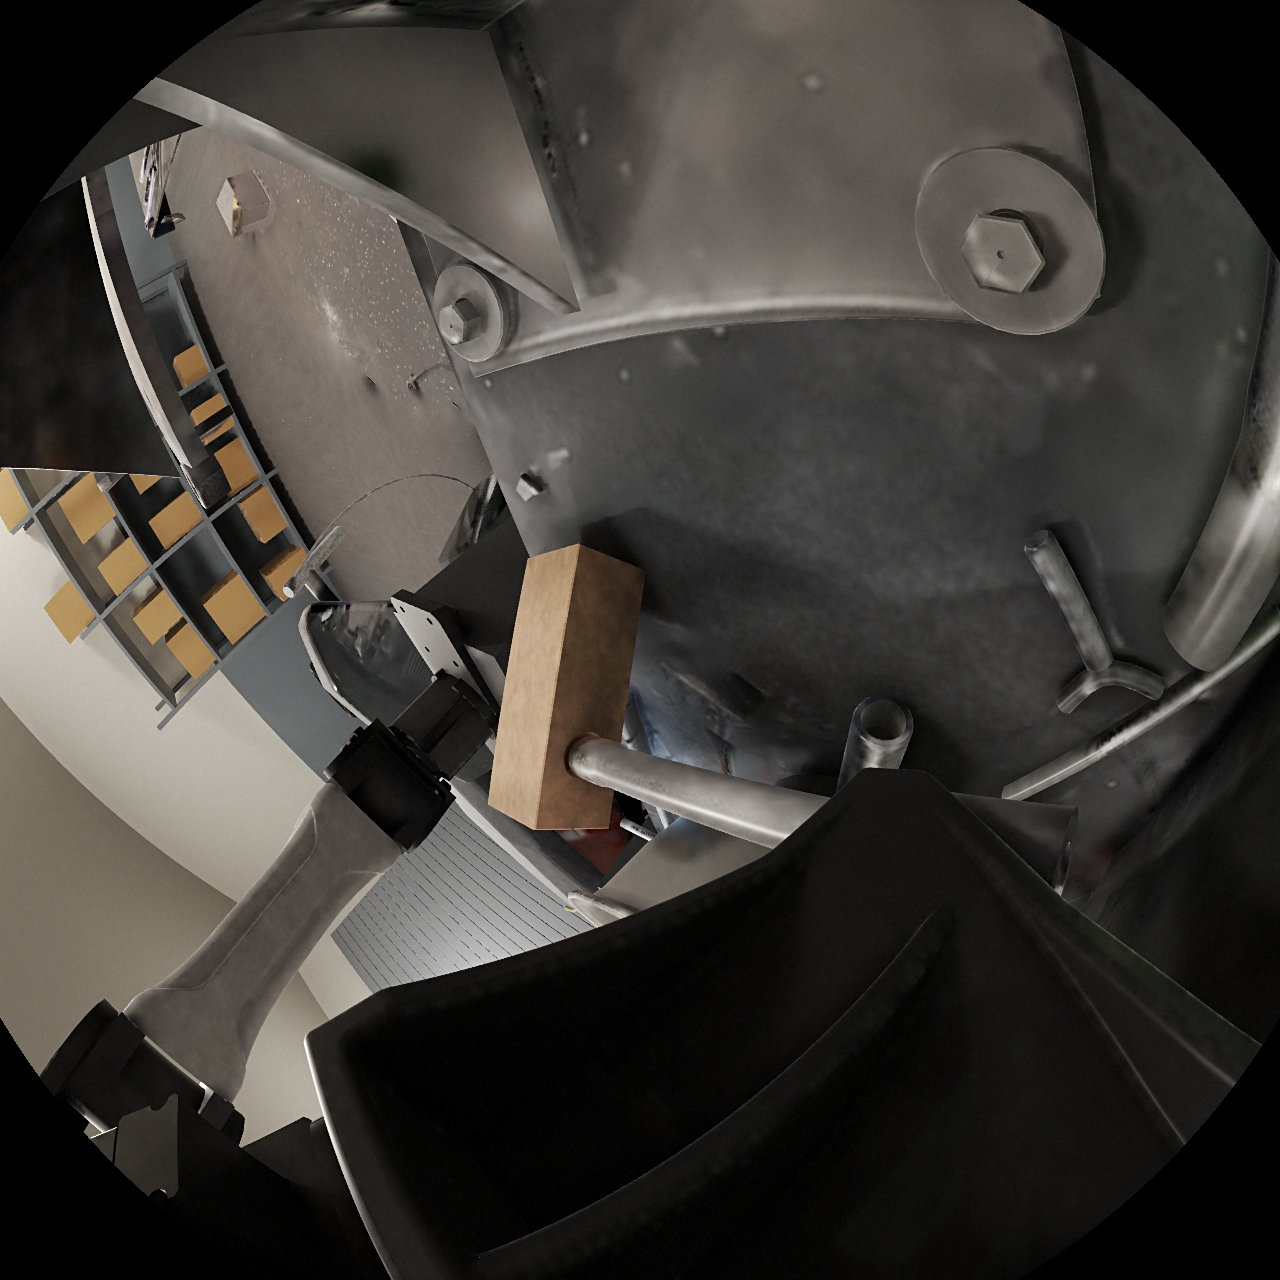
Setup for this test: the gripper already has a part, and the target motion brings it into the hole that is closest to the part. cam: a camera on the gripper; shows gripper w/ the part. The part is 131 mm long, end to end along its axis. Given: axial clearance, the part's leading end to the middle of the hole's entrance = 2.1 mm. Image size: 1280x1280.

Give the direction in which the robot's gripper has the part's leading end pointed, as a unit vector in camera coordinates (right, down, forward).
[-0.54, 0.04, 0.84]
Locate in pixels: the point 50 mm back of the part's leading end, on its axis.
(688, 788)
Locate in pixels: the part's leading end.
(588, 756)
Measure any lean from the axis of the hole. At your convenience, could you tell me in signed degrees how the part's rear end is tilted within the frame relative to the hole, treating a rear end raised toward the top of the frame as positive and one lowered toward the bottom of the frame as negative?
-2°
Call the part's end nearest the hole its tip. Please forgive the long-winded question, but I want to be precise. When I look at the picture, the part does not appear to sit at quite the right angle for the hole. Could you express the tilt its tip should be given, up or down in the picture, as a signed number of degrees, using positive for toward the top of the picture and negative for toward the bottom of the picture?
-2°
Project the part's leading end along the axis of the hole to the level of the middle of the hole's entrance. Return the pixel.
(584, 755)
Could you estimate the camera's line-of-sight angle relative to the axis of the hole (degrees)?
38 deg
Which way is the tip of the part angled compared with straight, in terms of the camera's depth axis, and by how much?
Away from the camera, 9°
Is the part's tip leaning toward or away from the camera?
It's leaning away from the camera.
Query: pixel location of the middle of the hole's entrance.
(584, 755)
